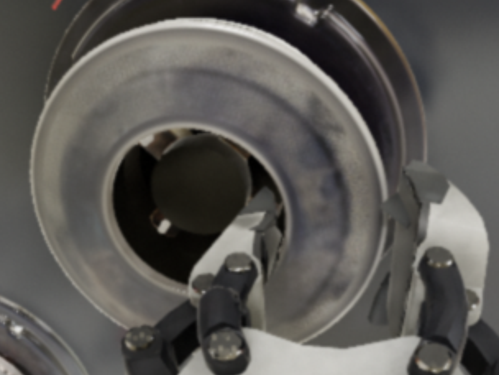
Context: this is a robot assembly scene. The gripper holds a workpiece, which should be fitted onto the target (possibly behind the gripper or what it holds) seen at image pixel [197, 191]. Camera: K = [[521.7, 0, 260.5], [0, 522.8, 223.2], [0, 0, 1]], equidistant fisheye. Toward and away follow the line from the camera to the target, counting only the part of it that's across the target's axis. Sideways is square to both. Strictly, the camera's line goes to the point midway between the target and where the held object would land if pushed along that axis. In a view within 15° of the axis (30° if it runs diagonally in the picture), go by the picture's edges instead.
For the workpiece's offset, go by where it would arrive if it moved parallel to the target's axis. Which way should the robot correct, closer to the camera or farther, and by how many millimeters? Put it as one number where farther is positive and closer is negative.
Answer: +5.3 mm
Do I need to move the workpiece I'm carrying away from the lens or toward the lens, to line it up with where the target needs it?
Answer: I need to move it away from the lens.
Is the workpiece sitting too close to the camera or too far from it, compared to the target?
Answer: Too close
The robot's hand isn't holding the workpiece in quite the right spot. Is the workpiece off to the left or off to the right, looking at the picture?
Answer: It's off to the right.
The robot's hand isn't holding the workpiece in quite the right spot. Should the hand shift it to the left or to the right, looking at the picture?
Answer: It should shift it to the left.
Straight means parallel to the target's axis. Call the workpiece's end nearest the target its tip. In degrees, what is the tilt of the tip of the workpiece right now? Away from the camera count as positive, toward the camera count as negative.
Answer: +3°
